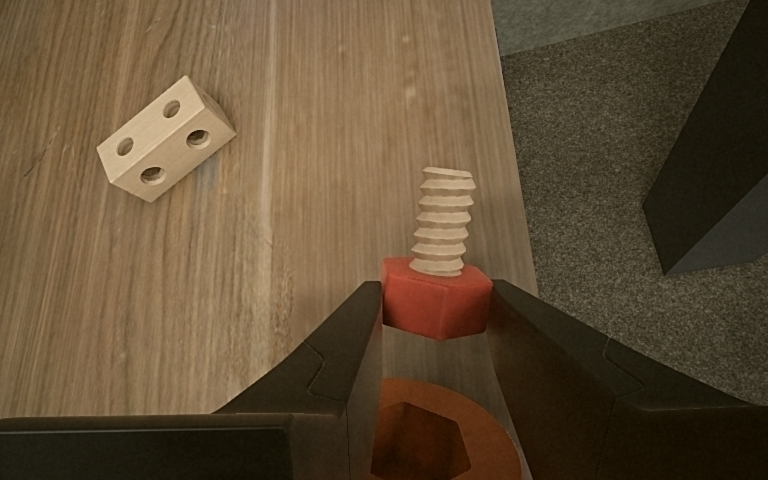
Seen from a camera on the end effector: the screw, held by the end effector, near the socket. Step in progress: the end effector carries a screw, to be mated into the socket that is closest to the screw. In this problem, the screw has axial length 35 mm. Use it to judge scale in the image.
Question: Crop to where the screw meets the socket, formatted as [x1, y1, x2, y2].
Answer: [220, 50, 650, 480]
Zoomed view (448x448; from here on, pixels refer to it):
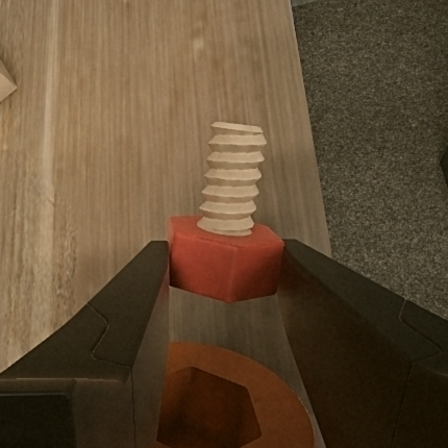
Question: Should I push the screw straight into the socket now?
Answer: Not yet. Swing the screw's tail end 6 degrees toward the viewer, pivoting on its leading end. Then slide it straight in.
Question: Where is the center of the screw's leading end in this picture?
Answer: [217, 279]
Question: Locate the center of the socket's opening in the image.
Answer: [198, 408]
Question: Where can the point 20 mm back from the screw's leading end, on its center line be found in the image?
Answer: [229, 193]
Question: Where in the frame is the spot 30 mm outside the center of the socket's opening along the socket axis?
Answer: [214, 300]
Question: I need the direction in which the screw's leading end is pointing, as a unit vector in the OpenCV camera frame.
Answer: [-0.12, 0.97, 0.19]
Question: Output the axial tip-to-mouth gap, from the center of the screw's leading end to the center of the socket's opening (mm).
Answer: 35 mm
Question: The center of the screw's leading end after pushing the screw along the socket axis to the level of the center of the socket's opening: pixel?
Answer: [198, 404]
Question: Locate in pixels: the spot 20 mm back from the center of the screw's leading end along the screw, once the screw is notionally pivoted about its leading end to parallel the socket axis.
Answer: [229, 196]
